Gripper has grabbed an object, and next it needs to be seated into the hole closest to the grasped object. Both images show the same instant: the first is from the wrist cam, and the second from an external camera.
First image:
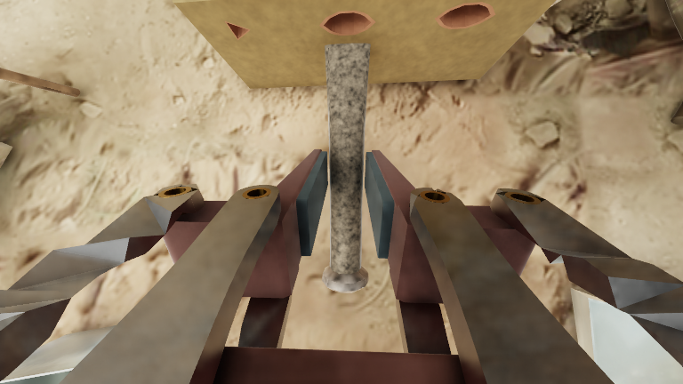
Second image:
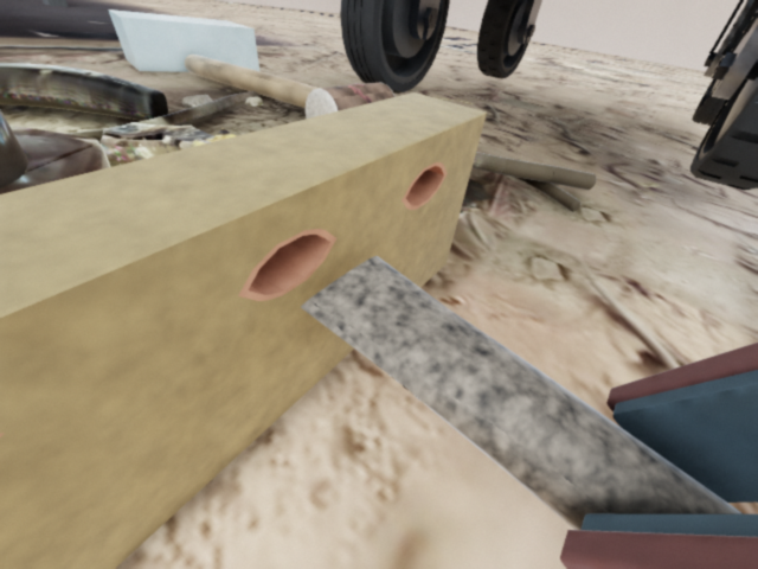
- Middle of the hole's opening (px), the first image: x=347, y=23
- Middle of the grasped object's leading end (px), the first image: x=347, y=44
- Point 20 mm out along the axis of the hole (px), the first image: x=347, y=58
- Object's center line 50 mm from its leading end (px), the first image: x=346, y=142
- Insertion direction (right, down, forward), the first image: [0.00, -1.00, 0.07]
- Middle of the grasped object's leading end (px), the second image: x=342, y=278
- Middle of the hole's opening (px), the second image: x=293, y=263
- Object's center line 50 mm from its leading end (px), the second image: x=555, y=443
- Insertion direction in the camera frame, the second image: [-0.80, -0.45, 0.41]
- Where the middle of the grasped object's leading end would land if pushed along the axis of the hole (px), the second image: x=292, y=249
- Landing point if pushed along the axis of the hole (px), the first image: x=347, y=17
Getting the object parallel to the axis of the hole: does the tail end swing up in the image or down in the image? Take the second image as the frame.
Up
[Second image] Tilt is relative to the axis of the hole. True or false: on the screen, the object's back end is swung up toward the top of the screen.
False
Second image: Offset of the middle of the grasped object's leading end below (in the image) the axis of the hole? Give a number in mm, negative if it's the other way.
-2.8
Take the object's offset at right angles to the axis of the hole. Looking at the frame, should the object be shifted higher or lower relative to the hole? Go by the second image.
Lower
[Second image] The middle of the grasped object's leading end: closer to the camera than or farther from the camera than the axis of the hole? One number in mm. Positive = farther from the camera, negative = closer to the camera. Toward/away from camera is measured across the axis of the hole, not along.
-2.9
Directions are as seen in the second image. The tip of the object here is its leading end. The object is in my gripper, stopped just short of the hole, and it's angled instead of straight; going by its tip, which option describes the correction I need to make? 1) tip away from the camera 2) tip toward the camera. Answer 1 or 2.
1
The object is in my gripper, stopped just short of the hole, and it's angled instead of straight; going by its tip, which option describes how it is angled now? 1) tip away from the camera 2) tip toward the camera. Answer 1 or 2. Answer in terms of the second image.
2
